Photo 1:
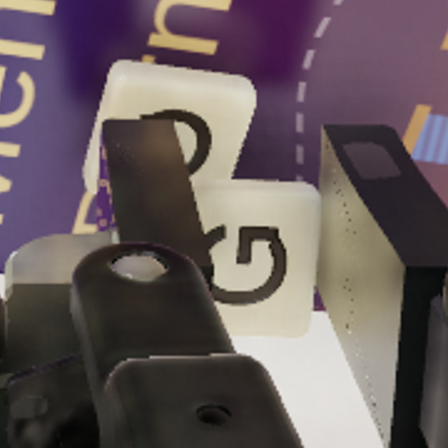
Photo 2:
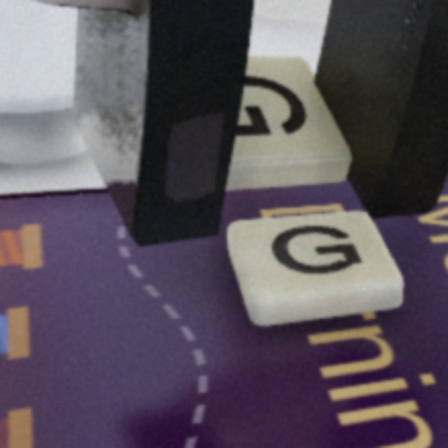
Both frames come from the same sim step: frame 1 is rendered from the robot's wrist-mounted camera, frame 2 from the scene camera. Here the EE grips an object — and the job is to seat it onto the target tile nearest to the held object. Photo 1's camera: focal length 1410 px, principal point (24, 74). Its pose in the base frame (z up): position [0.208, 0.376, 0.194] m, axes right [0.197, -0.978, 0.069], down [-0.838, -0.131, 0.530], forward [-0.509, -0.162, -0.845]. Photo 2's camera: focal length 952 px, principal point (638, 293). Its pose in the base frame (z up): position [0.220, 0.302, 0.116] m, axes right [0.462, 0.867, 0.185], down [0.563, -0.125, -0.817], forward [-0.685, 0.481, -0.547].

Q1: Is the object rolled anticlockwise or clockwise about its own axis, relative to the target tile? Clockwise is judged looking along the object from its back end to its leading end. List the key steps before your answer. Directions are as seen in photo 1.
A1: Across its leading end, its midline runs from (156, 249) to (311, 256)
Matched to the target tile, that would run from (158, 239) to (309, 265)
So it's rolled about 8° anticlockwise
So: Anticlockwise

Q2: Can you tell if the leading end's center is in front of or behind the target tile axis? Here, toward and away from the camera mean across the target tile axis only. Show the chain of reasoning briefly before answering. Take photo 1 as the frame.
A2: Photo 1: leading end at (234, 252), target tile at (170, 146)
Photo 2: leading end at (249, 131), target tile at (314, 249)
Let g be the gap along the axis, d the offset away from photo 1's camera, and s the offset to the right in photo 1
s ≈ 3.9 mm
In photo 1 it looks 14.7 mm out along the axis: 0.59 g + 0.81 d - 0.01 s = 14.7
In photo 2 it looks 14.3 mm out along the axis: 0.84 g + 0.41 d - 0.35 s = 14.3
Solving: g = 15.2 mm, d = 7.2 mm
So: Behind

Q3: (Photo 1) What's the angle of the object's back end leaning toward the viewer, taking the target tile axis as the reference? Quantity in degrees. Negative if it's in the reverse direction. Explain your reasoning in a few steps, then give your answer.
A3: If it were straight, the object would be seen about 41° from end-on
It's seen about 23° from end-on
Its back end leans 41 - 23 = 18° toward the viewer, so its leading end points away from the viewer
So: 18

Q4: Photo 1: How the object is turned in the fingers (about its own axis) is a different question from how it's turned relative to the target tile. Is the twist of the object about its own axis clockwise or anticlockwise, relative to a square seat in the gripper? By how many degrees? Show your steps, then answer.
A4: Across its leading end, its midline runs from (156, 249) to (311, 256)
Square in the fingers, that would run from (156, 251) to (311, 253)
So it's rolled about 2° clockwise
So: Clockwise, 2°
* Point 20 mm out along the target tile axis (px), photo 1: (197, 243)
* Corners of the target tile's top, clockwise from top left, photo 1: (116, 74), (262, 94), (222, 213), (82, 196)
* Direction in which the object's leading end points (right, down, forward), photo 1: [-0.01, -0.24, 0.97]
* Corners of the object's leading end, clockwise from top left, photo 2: (144, 79), (301, 78), (351, 182), (188, 194)
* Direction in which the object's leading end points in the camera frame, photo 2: [-0.42, 0.62, 0.66]
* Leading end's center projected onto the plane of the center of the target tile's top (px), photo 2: (254, 236)
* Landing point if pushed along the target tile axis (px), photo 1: (211, 179)

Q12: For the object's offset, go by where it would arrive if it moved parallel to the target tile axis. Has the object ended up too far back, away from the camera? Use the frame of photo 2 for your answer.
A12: Yes

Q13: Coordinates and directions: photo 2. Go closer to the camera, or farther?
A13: Closer.
